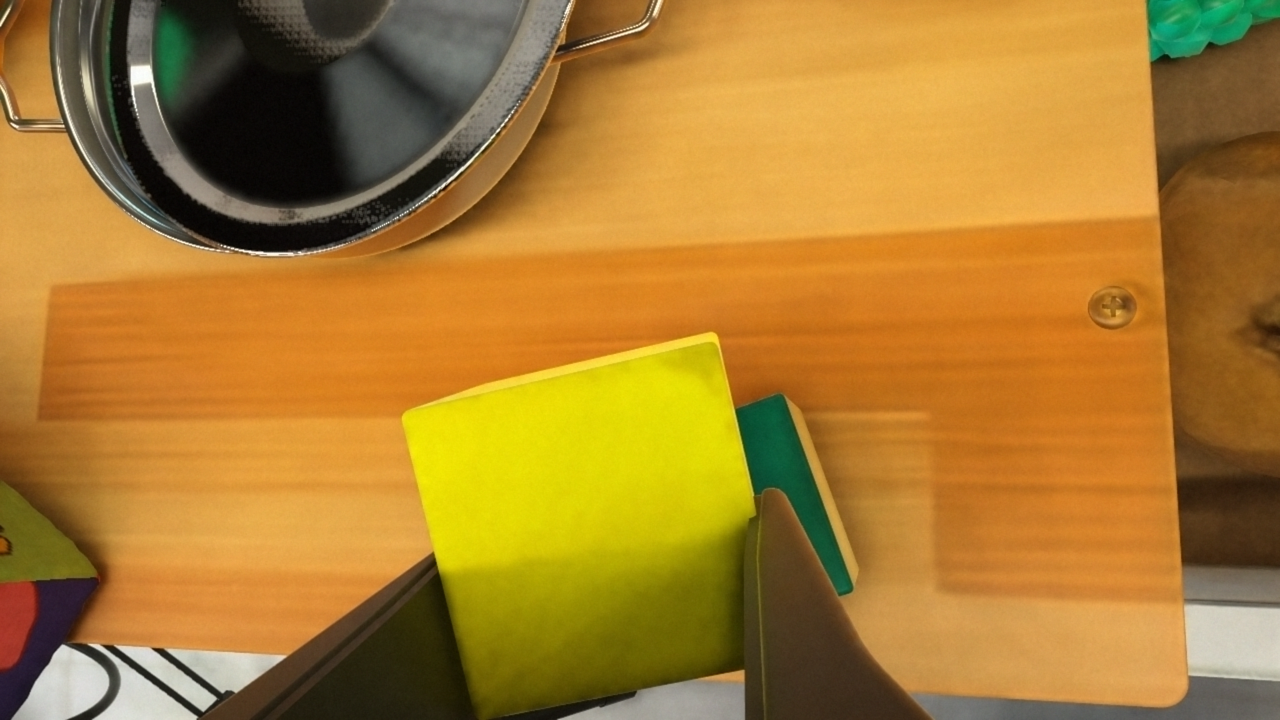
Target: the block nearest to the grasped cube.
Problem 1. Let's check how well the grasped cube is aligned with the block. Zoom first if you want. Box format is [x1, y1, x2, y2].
[410, 60, 1070, 720]
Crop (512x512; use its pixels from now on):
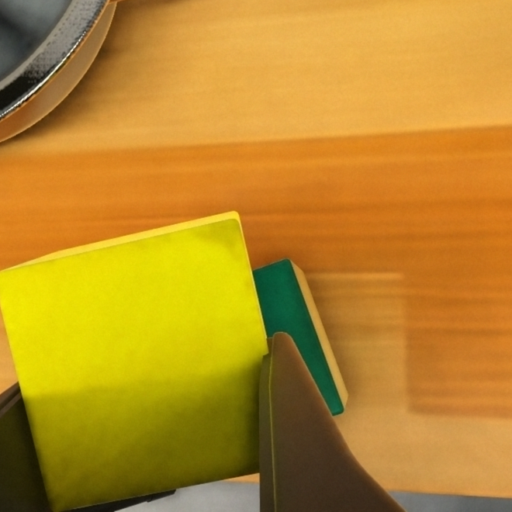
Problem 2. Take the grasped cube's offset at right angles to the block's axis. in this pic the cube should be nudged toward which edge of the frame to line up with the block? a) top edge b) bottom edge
b
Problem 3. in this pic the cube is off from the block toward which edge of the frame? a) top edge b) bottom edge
a
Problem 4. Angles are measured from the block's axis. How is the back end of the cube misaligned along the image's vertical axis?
Tilted down
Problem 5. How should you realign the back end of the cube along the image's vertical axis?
Tilt it up
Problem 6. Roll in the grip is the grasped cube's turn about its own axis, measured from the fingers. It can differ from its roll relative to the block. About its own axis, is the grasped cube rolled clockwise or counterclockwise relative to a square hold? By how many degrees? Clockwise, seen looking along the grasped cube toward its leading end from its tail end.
1° counterclockwise
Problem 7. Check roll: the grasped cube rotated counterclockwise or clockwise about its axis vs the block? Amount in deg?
7° clockwise
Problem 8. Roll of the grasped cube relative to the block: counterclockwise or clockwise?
Clockwise
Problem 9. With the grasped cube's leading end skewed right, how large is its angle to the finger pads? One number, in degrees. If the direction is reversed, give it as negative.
-5
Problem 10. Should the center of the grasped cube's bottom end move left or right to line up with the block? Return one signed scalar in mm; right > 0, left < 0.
+8
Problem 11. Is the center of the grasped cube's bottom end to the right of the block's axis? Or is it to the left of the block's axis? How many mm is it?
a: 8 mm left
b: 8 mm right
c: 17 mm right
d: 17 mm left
a
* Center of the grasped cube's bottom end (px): (166, 322)
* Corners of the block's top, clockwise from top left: (143, 306), (290, 256), (345, 414), (190, 460)
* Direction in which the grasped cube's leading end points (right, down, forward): [0.08, -0.06, 0.99]
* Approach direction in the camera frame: [0.26, 0.13, 0.96]
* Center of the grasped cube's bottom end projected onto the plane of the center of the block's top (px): (198, 323)
